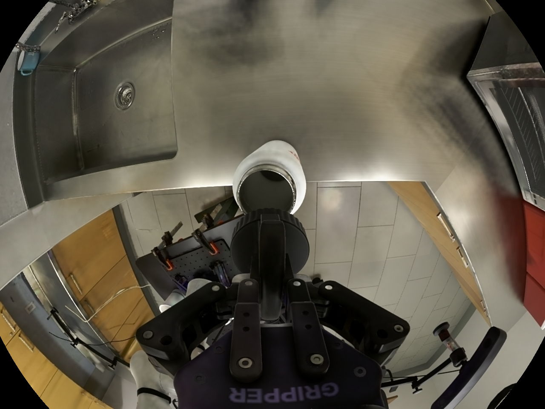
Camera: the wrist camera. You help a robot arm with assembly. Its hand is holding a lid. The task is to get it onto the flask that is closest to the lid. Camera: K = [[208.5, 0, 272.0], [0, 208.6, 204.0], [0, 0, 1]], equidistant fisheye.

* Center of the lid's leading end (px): (269, 240)
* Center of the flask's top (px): (265, 197)
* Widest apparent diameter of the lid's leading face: 73 px
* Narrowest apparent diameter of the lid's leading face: 62 px
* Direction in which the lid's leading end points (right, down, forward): [-0.02, -0.38, 0.93]
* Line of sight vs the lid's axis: 32°
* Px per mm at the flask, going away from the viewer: 0.9
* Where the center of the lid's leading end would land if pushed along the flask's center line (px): (272, 223)
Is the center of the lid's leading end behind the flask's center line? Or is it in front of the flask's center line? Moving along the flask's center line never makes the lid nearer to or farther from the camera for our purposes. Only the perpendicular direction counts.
Behind
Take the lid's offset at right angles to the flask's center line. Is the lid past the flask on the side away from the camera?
Yes
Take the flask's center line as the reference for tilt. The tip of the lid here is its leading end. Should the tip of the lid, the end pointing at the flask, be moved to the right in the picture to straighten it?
Yes
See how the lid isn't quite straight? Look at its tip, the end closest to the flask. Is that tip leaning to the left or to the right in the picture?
Left
